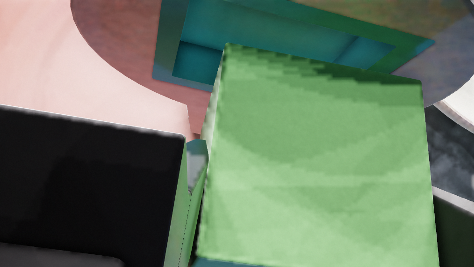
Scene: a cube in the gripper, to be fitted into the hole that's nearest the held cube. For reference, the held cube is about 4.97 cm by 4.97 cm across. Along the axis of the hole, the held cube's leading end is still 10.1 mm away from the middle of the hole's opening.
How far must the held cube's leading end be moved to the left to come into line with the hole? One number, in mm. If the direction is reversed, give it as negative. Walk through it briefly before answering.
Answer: Leading end at (295, 108), hole at (267, 63)
Gap along the axis ≈ 10.1 mm
Pushed straight in, it lands at (299, 76)
Its miss has a component of 33.6 px to the right
Scale that way ≈ 3.45 px/mm
Offset = 33.6 / 3.45 = 9.7 mm
Answer: 9.7

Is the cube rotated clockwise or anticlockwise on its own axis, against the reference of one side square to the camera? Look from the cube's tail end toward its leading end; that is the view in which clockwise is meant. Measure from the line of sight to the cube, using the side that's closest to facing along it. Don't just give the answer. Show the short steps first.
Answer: Across its leading end, its midline runs from (211, 92) to (376, 122)
Square to the camera, that would run from (211, 105) to (384, 111)
So it's rolled about 16° clockwise
Answer: Clockwise

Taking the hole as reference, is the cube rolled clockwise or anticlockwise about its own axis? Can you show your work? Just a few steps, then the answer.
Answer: Across its leading end, its midline runs from (211, 92) to (376, 122)
Matched to the hole, that would run from (212, 90) to (373, 124)
So it's rolled about 3° anticlockwise
Answer: Anticlockwise

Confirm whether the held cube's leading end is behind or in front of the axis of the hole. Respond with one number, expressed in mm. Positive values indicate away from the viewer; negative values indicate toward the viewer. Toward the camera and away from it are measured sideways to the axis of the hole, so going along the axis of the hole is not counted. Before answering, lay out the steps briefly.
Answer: Leading end at (295, 108), hole at (267, 63)
Gap along the axis ≈ 10.1 mm
Pushed straight in, it lands at (299, 76)
Its miss has a component of 9.0 px away from the viewer
Scale that way ≈ 1.49 px/mm
Offset = 9.0 / 1.49 = 6.0 mm
Answer: 6.0

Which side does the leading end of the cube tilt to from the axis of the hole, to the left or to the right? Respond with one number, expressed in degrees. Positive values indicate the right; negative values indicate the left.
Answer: -3

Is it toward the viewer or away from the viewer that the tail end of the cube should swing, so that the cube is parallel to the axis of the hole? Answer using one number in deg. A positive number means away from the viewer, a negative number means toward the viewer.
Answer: 9

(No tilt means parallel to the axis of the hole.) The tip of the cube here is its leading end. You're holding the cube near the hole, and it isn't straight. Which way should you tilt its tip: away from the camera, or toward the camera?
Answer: toward

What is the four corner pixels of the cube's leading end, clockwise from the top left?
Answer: (225, 40), (422, 79), (342, 154), (201, 129)

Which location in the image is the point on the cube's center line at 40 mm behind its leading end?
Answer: (289, 247)

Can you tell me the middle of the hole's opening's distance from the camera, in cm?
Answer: 13.0 cm

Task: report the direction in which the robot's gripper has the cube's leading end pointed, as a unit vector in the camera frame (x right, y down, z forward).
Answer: [0.10, -0.90, 0.43]

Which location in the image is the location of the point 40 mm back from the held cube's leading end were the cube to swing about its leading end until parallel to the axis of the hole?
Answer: (278, 249)
